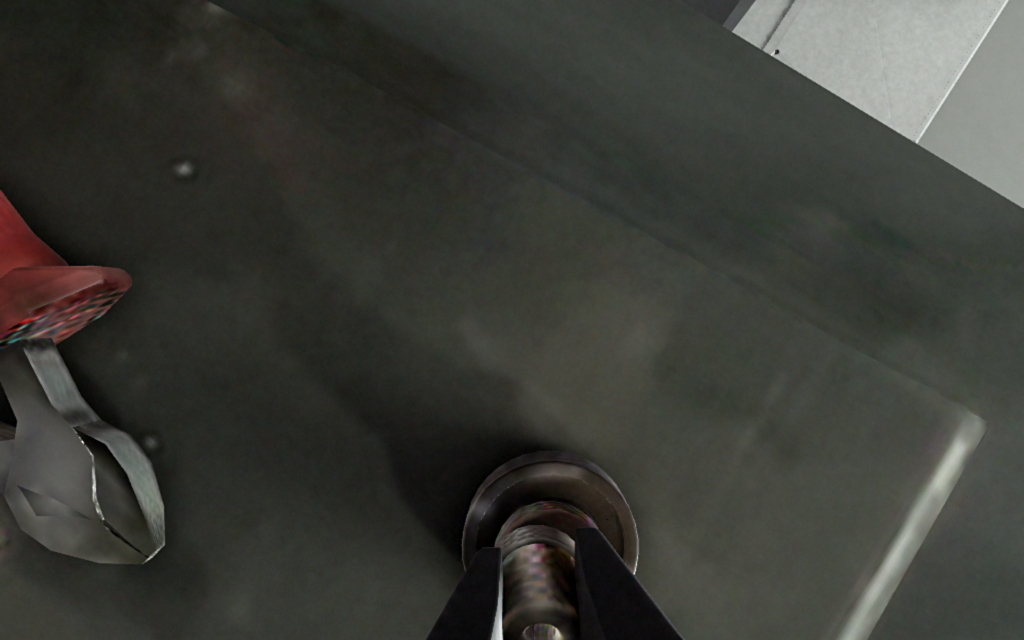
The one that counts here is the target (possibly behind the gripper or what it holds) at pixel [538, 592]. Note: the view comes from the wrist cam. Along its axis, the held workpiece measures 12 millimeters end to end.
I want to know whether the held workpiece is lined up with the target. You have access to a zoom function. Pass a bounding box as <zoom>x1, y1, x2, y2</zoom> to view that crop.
<zoom>400, 350, 690, 640</zoom>
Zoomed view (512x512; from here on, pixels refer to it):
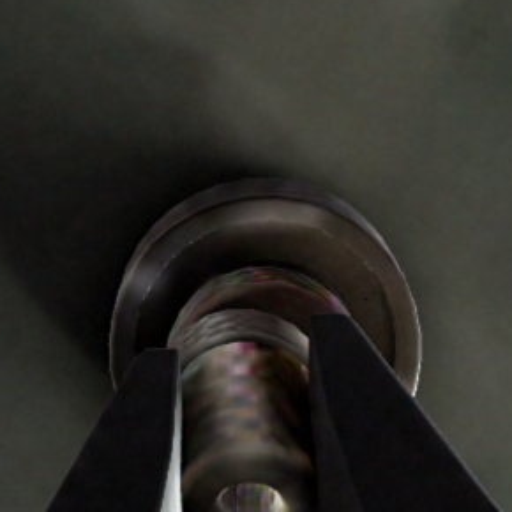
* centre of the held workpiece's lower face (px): (244, 388)
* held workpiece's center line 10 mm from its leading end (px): (250, 485)
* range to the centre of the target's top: 12.7 cm
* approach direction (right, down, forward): [0.01, -0.02, 1.00]
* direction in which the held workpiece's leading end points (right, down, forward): [-0.01, -0.45, 0.89]
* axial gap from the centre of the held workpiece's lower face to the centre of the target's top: 4 mm
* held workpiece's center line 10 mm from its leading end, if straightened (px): (247, 432)
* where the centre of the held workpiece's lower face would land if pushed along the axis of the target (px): (243, 373)
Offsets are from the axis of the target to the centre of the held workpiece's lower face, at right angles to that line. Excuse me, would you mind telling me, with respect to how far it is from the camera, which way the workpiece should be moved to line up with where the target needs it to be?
Farther from the camera
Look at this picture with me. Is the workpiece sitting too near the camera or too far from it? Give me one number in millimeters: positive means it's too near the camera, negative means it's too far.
+5 mm
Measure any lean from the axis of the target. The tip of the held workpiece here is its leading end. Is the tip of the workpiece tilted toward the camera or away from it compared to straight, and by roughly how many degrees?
Toward the camera, 26.2°
